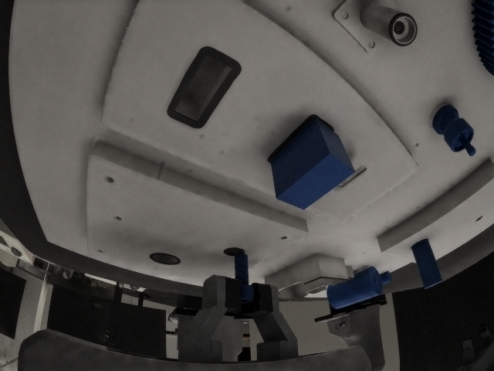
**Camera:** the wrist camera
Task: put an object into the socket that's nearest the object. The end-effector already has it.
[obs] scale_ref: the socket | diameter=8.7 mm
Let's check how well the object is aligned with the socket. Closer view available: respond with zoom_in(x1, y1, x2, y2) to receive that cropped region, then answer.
zoom_in(190, 220, 290, 320)
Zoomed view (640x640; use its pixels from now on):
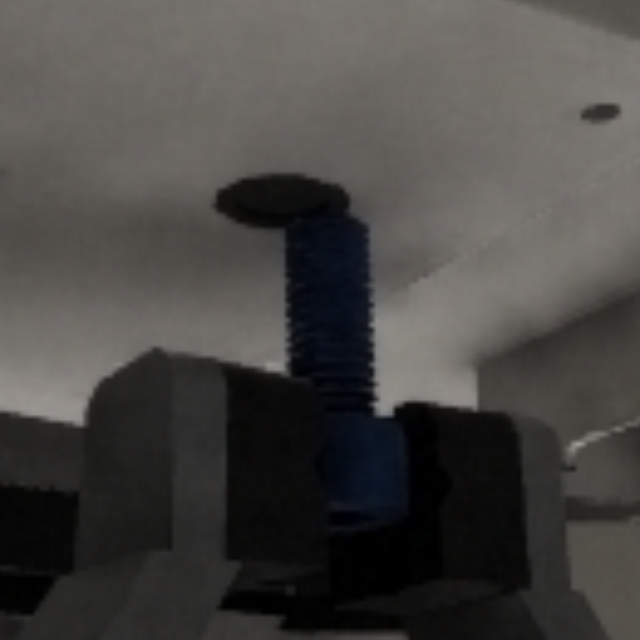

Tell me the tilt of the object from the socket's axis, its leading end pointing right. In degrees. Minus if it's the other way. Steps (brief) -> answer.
Leading end at (326, 226)
20 mm back along its center line: (331, 426)
If it were straight, that would be at (332, 427)
The difference has a component of 0.5 px left
At about 11.13 px/mm, that's 0.5 / 11.13 = 0.0 mm
Its rear end leans asin(0.0 / 20) = 0° that way
Answer: 0

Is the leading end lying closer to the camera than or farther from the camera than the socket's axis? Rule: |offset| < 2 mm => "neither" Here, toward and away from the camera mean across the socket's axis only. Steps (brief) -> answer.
Leading end at (326, 226), socket at (282, 203)
Gap along the axis ≈ 0.7 mm
Pushed straight in, it lands at (326, 220)
Its miss has a component of 17.1 px farther from the camera
Scale that way ≈ 4.09 px/mm
Offset = 17.1 / 4.09 = 4.2 mm
Answer: farther

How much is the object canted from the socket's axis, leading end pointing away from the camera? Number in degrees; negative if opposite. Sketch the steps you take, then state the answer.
If it were straight, the object would be seen about 68° from end-on
It's seen about 66° from end-on
Its rear end leans 68 - 66 = 2° closer to the camera, so its leading end points farther from the camera
Answer: +2
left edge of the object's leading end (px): (283, 227)
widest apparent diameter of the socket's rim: 94 px
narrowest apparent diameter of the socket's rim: 37 px
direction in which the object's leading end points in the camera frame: [-0.04, -0.75, 0.66]
